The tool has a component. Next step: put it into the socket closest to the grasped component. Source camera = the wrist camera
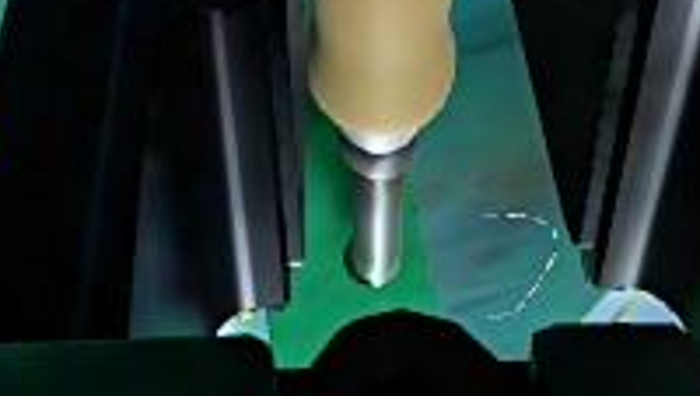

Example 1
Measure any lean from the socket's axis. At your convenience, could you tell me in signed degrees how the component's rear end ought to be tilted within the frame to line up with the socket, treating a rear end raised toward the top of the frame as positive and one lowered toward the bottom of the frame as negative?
-4°
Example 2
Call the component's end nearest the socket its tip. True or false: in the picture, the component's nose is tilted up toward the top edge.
False
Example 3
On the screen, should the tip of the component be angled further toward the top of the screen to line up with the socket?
Yes
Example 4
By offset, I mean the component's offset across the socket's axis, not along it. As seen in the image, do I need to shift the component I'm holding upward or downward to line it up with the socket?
upward
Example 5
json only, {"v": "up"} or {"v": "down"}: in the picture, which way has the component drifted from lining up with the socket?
{"v": "down"}
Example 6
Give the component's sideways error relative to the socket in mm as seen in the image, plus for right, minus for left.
+1.6 mm
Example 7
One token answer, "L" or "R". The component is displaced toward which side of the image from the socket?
R
